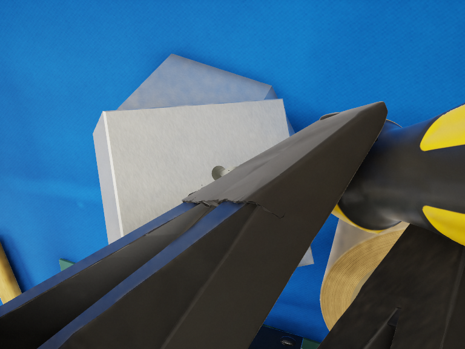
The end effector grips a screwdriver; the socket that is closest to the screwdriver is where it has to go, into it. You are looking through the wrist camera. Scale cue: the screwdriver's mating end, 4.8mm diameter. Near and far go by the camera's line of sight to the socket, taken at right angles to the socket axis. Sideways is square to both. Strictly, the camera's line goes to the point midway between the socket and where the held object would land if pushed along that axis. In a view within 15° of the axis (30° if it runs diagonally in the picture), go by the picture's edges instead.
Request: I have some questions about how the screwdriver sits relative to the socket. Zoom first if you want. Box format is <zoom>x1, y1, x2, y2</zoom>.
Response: <zoom>180, 120, 280, 220</zoom>
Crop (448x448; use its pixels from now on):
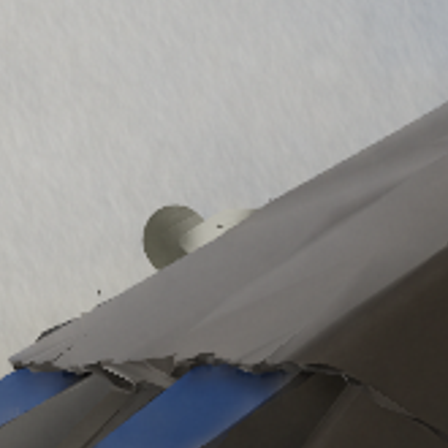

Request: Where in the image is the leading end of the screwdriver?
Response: [188, 241]

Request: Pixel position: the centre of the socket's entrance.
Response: [177, 241]

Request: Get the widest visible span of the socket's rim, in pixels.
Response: 74 px

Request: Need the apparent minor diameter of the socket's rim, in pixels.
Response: 68 px

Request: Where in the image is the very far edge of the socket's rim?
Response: [208, 225]

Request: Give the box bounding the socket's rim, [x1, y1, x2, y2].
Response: [142, 204, 212, 278]

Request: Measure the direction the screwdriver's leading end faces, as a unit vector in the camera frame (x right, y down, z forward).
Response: [-0.37, -0.01, 0.93]

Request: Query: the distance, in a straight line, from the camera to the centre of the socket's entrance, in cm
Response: 18.4 cm

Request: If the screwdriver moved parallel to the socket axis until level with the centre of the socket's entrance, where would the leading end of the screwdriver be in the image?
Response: [180, 246]

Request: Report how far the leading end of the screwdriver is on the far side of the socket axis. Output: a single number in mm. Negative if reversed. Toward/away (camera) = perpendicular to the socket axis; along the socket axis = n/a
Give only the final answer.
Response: 0

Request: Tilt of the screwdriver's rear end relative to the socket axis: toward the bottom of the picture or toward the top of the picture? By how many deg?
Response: Can't tell exactly from this view: probably between 1° down and 29° down. A closer look or another angle would help.
